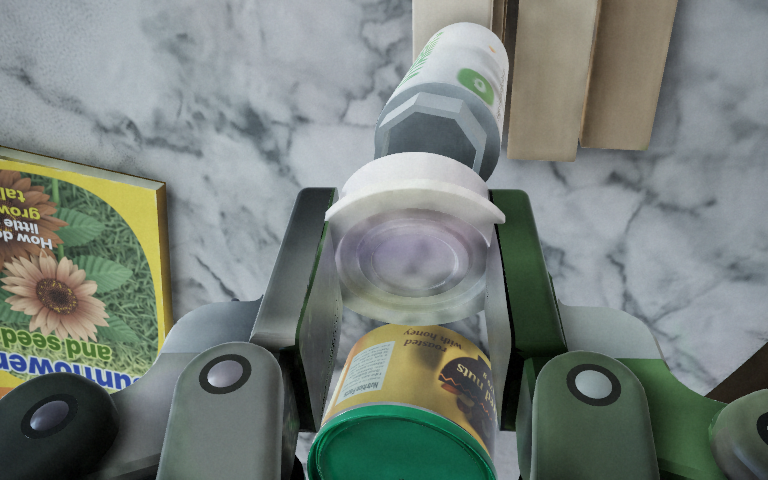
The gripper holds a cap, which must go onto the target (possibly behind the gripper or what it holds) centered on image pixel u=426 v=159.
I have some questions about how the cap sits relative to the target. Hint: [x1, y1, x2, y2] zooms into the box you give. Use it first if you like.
[290, 0, 620, 330]
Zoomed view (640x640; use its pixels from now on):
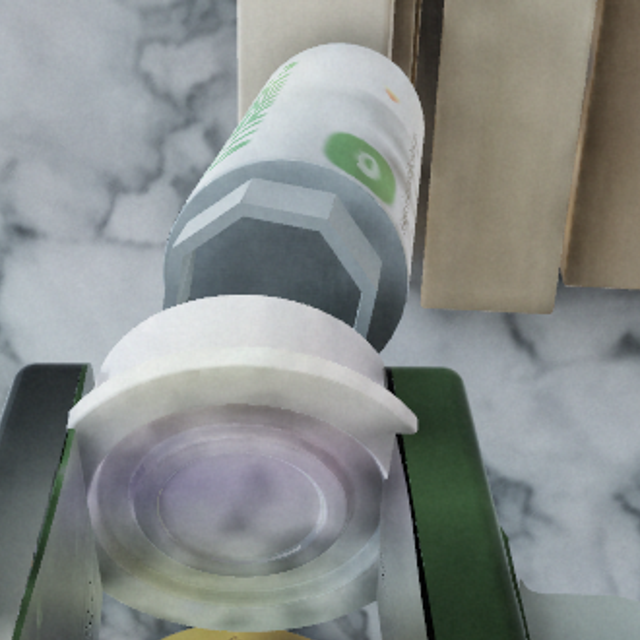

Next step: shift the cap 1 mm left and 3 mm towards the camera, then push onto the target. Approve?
No. Swing the cap's back end 12° left and 14° towards the camera, pivoting on its leading end. Then make that move, and guide it straight on.
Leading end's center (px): (243, 412)
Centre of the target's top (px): (265, 309)
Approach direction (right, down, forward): [0.20, -0.48, 0.85]
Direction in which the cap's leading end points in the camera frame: [0.06, -0.72, 0.69]
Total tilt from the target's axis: 19°
